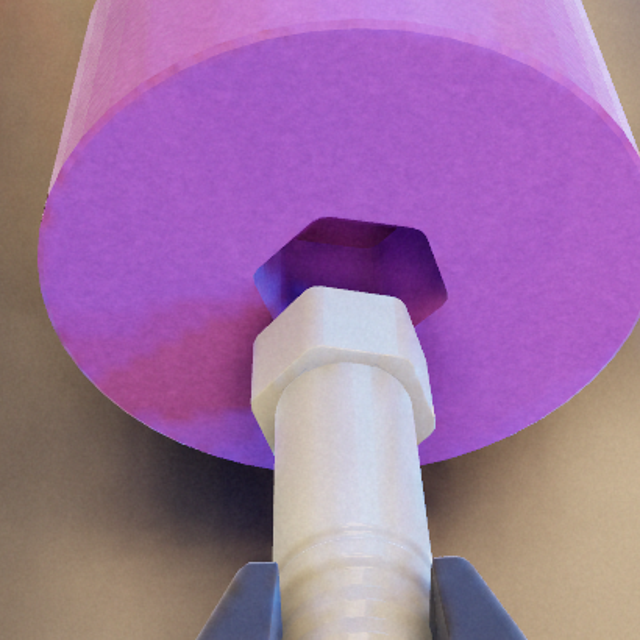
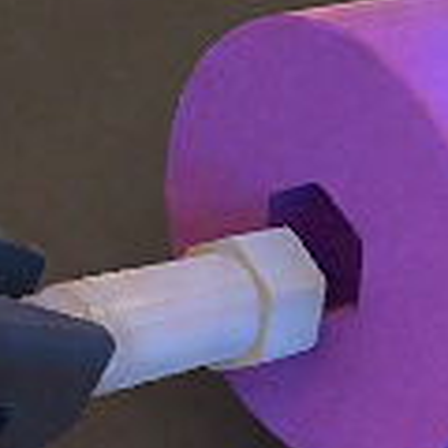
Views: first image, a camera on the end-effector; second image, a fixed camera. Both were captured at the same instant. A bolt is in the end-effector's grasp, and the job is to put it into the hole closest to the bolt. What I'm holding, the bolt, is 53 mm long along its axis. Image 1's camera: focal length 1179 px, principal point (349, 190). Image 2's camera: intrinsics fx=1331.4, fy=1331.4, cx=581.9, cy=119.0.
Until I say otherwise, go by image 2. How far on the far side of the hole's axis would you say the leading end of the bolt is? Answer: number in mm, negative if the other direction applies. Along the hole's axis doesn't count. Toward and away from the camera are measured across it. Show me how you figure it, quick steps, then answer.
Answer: Image 2: leading end at (277, 291), hole at (312, 252)
Image 1: leading end at (340, 353), hole at (351, 287)
Let g be the gap along the axis, d the offset away from image 2's camera, and s the offset downward in image 2
s ≈ 3.6 mm
In image 2 it looks 6.8 mm out along the axis: 0.78 g + 0.62 d - 0.01 s = 6.8
In image 1 it looks -1.8 mm across the axis (right is positive): -0.64 d + 0.77 s = -1.8
Solving: g = 3.1 mm, d = 7.1 mm
Answer: 7.1
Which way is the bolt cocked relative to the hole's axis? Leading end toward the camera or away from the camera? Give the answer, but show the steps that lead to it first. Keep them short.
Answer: If it were straight, the bolt would be seen about 53° from end-on
It's seen about 47° from end-on
Its tail end leans 53 - 47 = 6° toward the camera, so its leading end points away from the camera
Answer: Away
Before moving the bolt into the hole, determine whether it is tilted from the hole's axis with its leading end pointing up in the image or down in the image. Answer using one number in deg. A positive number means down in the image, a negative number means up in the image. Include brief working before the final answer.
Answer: Leading end at (277, 291)
20 mm back along its center line: (172, 317)
If it were straight, that would be at (166, 333)
The difference has a component of 13.8 px up in the image
At about 7.21 px/mm, that's 13.8 / 7.21 = 1.9 mm
Its tail end leans asin(1.9 / 20) = 5° that way, so its leading end points down in the image
Answer: 5
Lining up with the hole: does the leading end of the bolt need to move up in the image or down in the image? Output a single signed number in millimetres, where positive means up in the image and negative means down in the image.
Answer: 3.6
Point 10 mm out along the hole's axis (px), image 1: (356, 351)
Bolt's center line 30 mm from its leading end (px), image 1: (351, 550)
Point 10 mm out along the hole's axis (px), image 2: (259, 271)
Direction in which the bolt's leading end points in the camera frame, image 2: [0.54, -0.07, 0.84]
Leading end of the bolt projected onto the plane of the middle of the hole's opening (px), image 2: (292, 285)
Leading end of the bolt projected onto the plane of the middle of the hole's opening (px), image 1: (339, 335)
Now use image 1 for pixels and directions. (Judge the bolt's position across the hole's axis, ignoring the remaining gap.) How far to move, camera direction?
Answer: 7.9 mm toward the camera.
